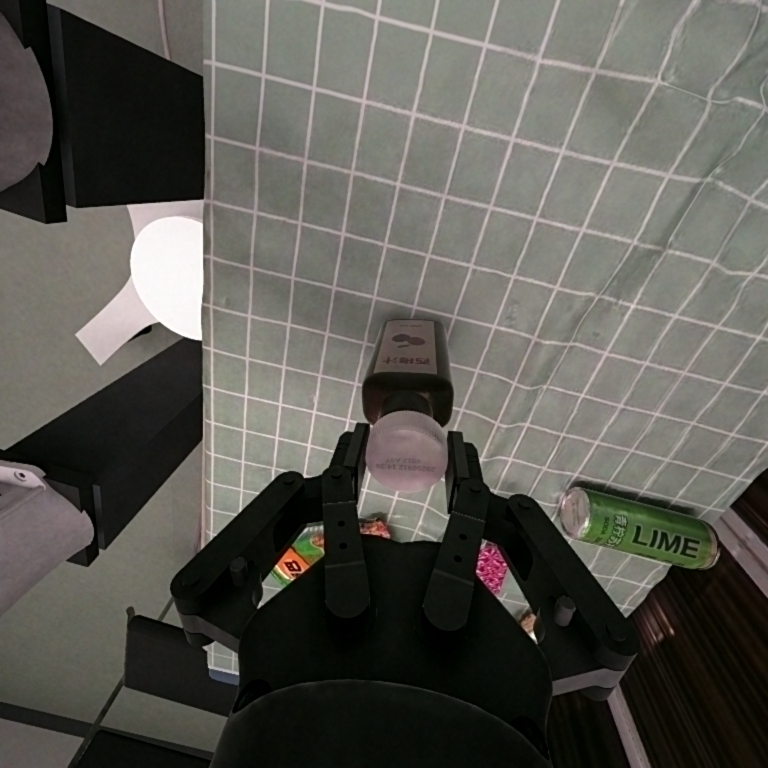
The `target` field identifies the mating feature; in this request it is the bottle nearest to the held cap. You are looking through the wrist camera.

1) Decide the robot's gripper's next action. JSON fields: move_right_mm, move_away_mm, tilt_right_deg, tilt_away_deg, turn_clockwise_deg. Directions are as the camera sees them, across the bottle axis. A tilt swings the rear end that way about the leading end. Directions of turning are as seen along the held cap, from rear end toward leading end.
{"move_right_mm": -2.2, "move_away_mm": 10.0, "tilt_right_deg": 0, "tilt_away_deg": 0, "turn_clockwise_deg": 0}
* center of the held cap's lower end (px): (407, 443)
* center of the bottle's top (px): (404, 433)
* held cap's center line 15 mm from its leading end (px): (405, 462)
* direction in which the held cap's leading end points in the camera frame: [0.10, -0.46, 0.88]
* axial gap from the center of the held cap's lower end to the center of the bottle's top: 23 mm
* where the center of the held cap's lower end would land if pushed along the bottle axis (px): (409, 419)
